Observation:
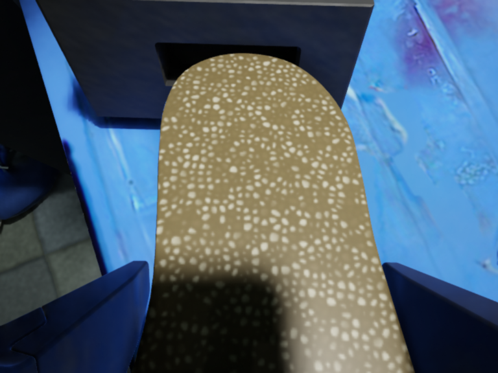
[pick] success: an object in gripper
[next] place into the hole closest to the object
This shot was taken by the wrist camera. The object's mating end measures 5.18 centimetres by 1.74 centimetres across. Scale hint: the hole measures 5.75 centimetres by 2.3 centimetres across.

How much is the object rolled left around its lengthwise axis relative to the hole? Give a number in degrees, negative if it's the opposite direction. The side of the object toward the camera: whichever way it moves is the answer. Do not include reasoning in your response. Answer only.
-3

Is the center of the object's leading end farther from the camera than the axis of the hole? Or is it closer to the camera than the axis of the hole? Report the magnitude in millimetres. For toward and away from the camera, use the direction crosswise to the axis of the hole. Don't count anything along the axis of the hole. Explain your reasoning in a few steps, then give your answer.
Leading end at (249, 69), hole at (228, 67)
Gap along the axis ≈ 3.2 mm
Pushed straight in, it lands at (249, 64)
Its miss has a component of 5.5 px closer to the camera
Scale that way ≈ 1.9 px/mm
Offset = 5.5 / 1.9 = 2.9 mm
Final answer: Closer, 2.9 mm

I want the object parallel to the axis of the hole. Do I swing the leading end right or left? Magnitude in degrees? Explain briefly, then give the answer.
Leading end at (249, 69)
50 mm back along its center line: (247, 173)
If it were straight, that would be at (243, 173)
The difference has a component of 3.8 px right
At about 2.97 px/mm, that's 3.8 / 2.97 = 1.3 mm
Its back end leans asin(1.3 / 50) = 1° that way, so its leading end points left
Final answer: Right, 1°

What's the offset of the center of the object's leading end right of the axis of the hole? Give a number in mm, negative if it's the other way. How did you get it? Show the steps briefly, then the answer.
Leading end at (249, 69), hole at (228, 67)
Gap along the axis ≈ 3.2 mm
Pushed straight in, it lands at (249, 64)
Its miss has a component of 20.5 px right
Scale that way ≈ 2.43 px/mm
Offset = 20.5 / 2.43 = 8.4 mm
Final answer: 8.4

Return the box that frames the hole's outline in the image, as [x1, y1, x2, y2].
[153, 42, 301, 90]

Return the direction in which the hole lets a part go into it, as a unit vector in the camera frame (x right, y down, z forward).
[0.04, -0.86, 0.51]

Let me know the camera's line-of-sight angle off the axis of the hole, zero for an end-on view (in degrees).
42°

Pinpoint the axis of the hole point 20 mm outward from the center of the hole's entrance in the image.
(225, 103)

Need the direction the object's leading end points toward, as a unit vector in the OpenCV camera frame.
[0.02, -0.86, 0.51]

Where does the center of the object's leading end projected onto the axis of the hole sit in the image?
(228, 73)
